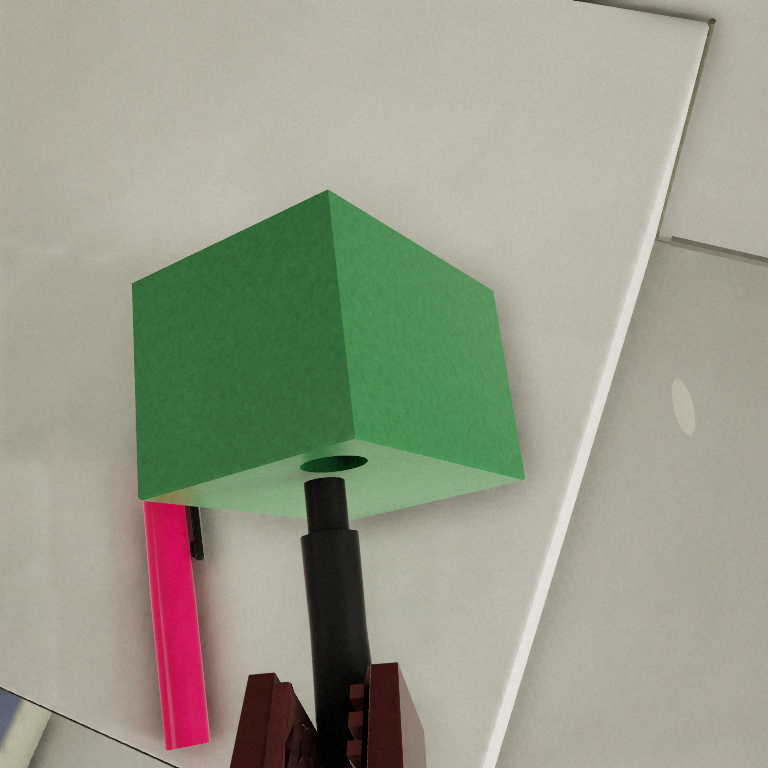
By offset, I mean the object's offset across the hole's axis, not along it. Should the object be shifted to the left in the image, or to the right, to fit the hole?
It should be shifted to the right.
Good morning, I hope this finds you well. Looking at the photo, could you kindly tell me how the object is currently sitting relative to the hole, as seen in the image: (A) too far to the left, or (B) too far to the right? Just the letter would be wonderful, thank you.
A
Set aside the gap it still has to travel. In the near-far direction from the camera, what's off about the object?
It's too far from the camera.
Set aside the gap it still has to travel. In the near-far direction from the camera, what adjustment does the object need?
Move it nearer the camera.
